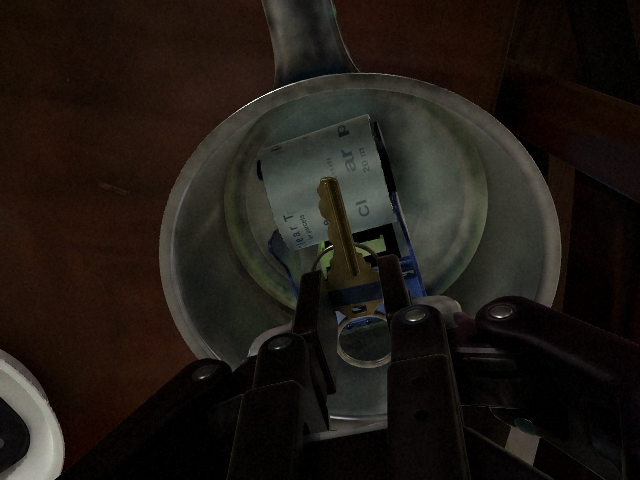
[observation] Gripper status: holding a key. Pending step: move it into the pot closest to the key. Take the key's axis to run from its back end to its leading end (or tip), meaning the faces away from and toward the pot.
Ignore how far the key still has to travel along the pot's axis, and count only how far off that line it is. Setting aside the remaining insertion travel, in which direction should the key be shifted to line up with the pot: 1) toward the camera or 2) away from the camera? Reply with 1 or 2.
2
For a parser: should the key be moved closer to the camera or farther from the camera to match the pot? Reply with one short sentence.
It should be moved farther from the camera.
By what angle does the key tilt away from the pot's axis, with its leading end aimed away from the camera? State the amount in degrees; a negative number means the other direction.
-3
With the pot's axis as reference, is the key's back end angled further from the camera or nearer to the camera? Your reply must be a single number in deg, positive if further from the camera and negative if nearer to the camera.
3
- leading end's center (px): (358, 305)
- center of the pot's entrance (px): (356, 277)
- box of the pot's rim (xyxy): [167, 84, 552, 425]
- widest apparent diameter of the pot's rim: 385 px
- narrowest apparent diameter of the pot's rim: 341 px
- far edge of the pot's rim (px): (361, 426)
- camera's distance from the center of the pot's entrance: 22.1 cm
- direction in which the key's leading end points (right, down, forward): [0.02, -0.45, 0.89]
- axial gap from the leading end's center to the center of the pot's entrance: 36 mm
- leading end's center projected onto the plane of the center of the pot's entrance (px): (356, 256)
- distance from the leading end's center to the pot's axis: 9 mm
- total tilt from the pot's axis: 3 deg
